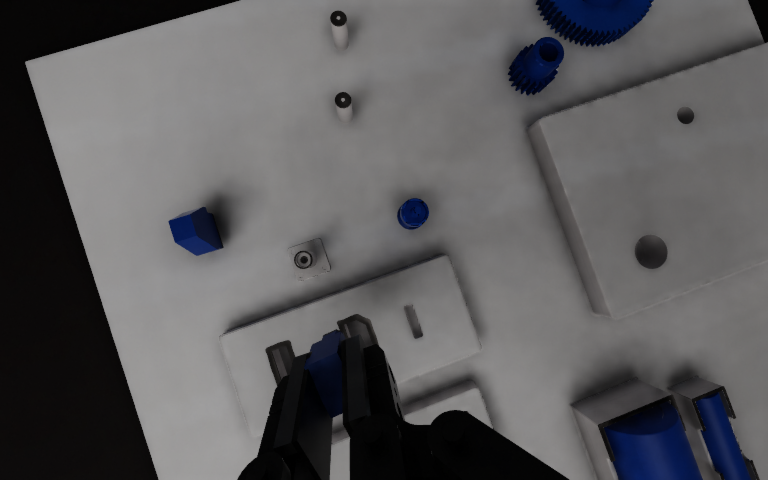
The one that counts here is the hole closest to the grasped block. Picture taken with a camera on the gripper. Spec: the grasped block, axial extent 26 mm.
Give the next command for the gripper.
Swing the grasped block's tail end 12° up in the image, pivoting on its leading end. Shift the grasped block 8 mm right and 2 mm down in the image. Then push it straight in.
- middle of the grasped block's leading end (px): [340, 348]
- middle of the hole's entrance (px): [359, 339]
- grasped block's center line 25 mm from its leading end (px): [334, 383]
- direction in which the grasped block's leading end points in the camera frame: [-0.05, -0.15, 0.99]

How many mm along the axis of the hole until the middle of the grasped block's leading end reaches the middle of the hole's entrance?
Hard to tell from nearly end-on: roughly 9 to 26 mm. A look from the side would help.
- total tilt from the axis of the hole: 12°
